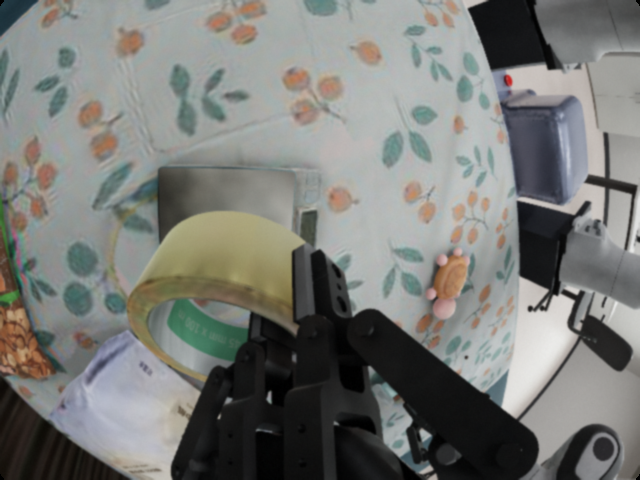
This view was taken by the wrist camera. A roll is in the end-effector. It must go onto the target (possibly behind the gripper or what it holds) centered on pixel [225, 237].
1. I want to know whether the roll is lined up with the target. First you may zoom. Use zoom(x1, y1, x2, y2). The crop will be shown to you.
zoom(0, 50, 360, 410)
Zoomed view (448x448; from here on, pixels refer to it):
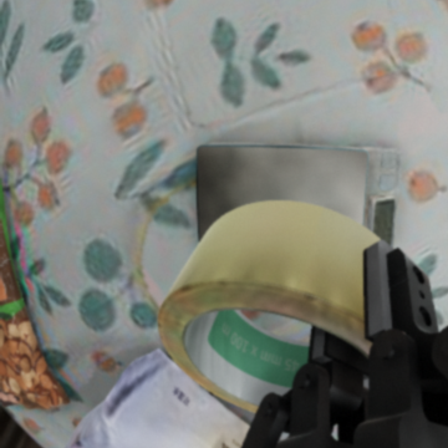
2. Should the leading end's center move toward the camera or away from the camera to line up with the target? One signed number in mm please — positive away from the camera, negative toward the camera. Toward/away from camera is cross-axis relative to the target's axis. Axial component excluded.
-16.9
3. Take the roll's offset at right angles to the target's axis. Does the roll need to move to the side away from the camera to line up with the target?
No
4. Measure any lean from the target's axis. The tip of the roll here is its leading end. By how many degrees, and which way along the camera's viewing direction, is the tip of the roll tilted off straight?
21° toward the camera
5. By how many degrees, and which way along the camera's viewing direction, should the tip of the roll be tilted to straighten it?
21° away from the camera
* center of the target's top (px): [281, 232]
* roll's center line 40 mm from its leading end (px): [279, 369]
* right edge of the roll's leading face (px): [408, 303]
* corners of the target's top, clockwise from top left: [195, 144], [370, 149], [360, 305], [205, 311]
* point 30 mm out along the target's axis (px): [282, 249]
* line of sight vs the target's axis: 15°
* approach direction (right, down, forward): [-0.34, -0.28, 0.90]
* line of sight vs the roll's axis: 49°
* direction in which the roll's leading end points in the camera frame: [-0.01, -0.60, 0.80]
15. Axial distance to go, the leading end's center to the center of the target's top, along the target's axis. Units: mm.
Can't tell exactly at this size: roughly 31 to 52 mm. A closer look would help.
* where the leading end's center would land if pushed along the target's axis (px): [293, 259]
